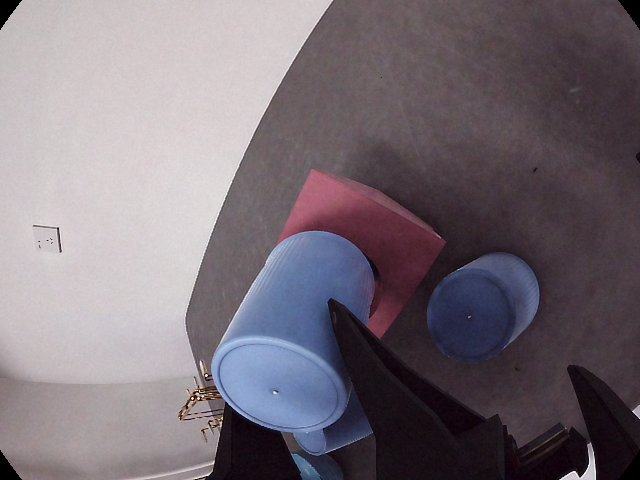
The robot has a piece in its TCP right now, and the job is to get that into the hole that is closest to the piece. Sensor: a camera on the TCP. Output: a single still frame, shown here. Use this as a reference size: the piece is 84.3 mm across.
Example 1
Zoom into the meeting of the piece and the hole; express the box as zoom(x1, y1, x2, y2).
zoom(200, 140, 490, 430)
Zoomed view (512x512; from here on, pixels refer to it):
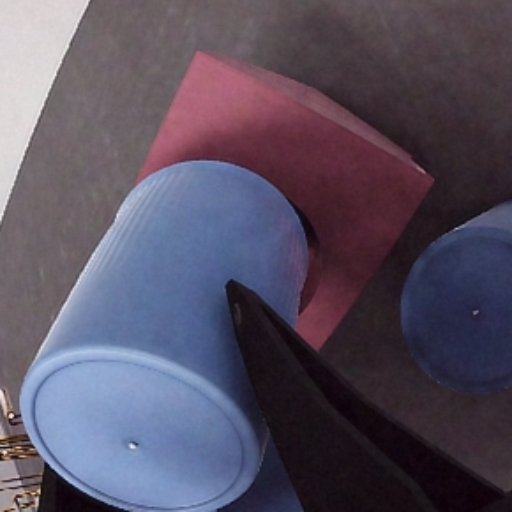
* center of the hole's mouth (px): (233, 265)
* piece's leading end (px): (207, 257)
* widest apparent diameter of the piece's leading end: 198 px
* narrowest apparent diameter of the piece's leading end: 177 px
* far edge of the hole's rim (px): (208, 333)
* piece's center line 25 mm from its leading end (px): (197, 284)
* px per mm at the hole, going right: 2.1
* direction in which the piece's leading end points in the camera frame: [0.15, -0.24, 0.96]
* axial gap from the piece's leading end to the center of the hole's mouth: 28.2 mm
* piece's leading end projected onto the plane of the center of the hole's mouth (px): (217, 233)
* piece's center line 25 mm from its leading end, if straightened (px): (196, 285)
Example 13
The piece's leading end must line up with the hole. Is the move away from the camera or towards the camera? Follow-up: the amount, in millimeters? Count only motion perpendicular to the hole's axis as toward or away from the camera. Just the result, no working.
away, 13.4 mm
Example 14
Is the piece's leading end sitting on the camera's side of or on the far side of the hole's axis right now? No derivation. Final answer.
camera's side
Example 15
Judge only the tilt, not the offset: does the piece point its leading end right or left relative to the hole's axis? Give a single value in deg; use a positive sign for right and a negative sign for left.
-1
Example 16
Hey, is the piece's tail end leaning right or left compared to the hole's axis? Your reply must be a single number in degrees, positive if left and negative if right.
-1
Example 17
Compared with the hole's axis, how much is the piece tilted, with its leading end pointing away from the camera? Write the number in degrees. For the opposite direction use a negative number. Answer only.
1
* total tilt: 1 degree
